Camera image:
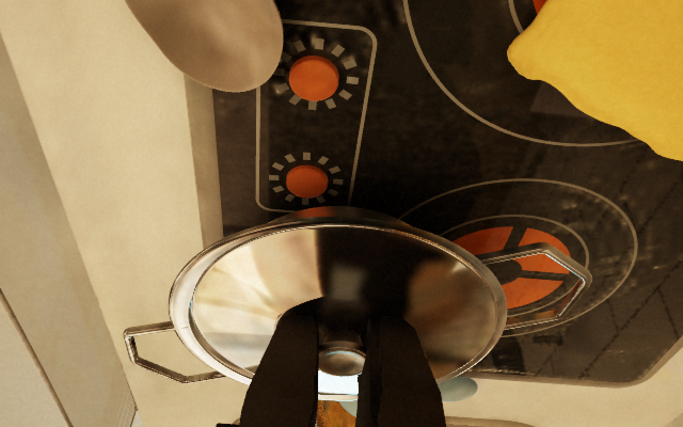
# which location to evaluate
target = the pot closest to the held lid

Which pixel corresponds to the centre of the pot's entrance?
(338, 329)
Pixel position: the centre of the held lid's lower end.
(343, 322)
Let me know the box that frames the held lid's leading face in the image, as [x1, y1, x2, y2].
[192, 222, 496, 392]
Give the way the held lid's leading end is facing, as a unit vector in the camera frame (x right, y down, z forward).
[0.04, -0.74, 0.68]
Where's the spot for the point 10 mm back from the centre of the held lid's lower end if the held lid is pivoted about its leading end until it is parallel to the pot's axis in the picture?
(343, 355)
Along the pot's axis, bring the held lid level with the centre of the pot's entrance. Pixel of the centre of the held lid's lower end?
(344, 295)
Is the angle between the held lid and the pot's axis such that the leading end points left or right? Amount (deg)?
1 degree right
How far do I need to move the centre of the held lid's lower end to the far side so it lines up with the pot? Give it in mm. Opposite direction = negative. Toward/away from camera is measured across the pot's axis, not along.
19
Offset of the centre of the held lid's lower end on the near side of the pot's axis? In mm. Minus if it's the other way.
19
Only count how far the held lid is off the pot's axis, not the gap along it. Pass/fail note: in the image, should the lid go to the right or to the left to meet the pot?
To the left
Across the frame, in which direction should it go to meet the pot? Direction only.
left
